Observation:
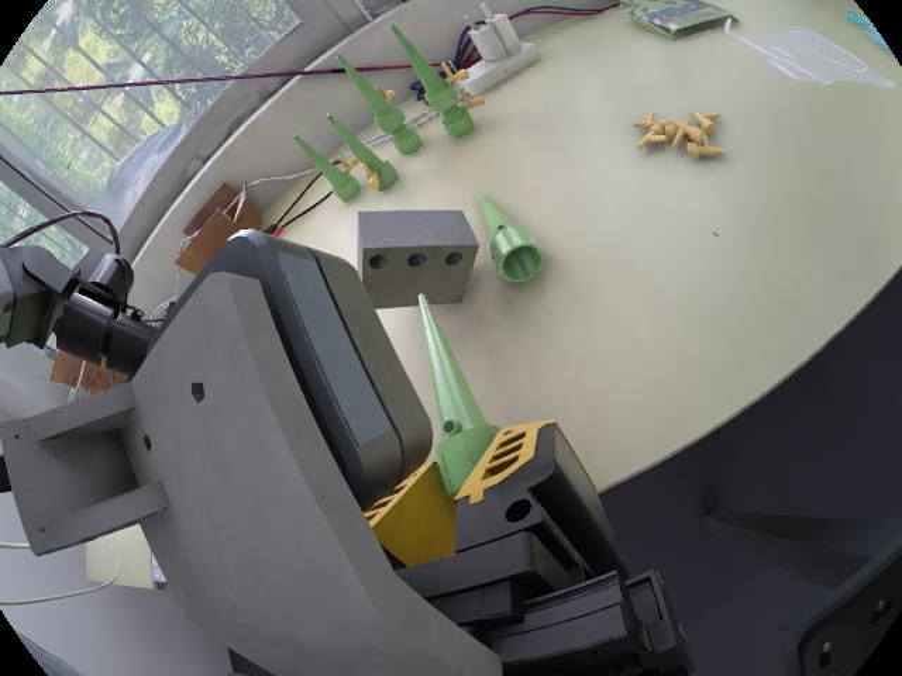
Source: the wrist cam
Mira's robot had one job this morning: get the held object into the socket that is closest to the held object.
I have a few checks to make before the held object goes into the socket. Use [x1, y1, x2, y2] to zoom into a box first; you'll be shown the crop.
[340, 210, 490, 360]
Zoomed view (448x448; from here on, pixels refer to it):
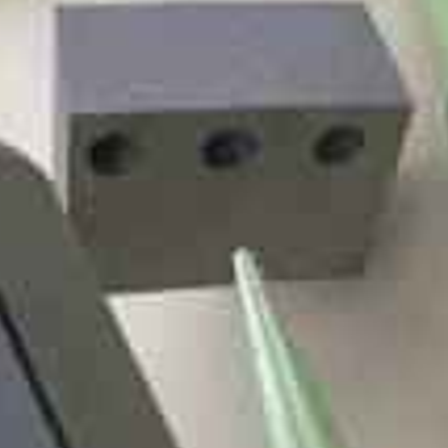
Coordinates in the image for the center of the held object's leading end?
(241, 252)
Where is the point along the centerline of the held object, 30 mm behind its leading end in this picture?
(283, 384)
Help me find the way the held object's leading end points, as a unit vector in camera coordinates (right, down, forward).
[-0.28, -0.79, 0.55]
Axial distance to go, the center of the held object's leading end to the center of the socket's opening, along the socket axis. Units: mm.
26 mm
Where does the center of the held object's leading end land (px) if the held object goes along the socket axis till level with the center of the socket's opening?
(215, 159)
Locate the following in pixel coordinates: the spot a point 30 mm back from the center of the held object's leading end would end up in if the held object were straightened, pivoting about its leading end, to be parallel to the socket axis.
(279, 384)
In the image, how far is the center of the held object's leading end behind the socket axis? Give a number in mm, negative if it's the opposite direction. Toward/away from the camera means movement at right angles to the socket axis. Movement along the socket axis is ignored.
2
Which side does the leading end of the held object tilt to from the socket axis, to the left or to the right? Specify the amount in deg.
Left, 1°
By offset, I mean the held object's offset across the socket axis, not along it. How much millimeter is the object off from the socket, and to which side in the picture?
3 mm to the left
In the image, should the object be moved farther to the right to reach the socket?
Yes
